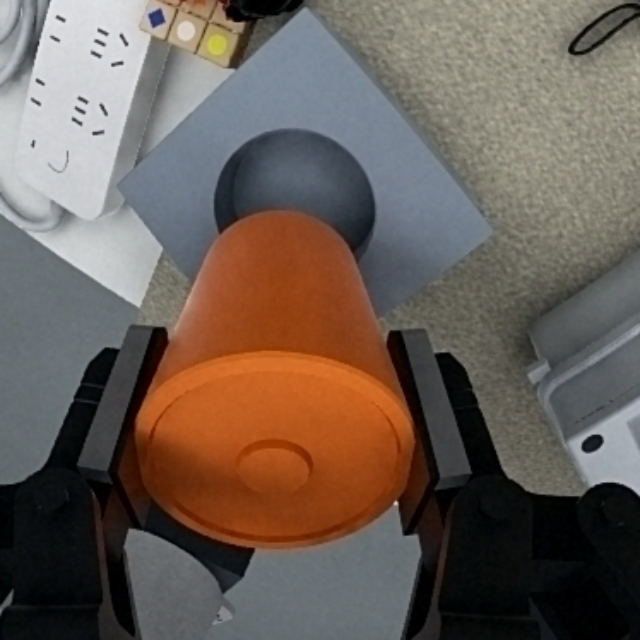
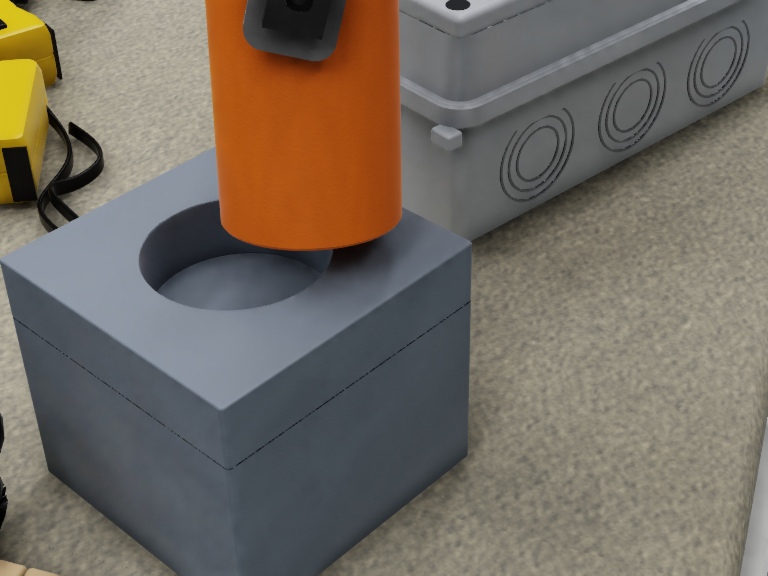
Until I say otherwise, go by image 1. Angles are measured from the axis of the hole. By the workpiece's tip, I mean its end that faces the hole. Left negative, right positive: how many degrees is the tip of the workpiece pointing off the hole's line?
-13°
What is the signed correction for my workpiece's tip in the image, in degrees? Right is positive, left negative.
13°
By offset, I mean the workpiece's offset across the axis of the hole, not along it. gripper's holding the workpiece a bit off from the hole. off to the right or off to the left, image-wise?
to the left
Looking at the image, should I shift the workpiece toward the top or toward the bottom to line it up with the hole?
Shift it toward the top of the image.
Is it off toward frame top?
No
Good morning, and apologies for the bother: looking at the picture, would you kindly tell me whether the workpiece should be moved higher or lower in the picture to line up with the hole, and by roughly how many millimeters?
Higher, by 21.0 mm
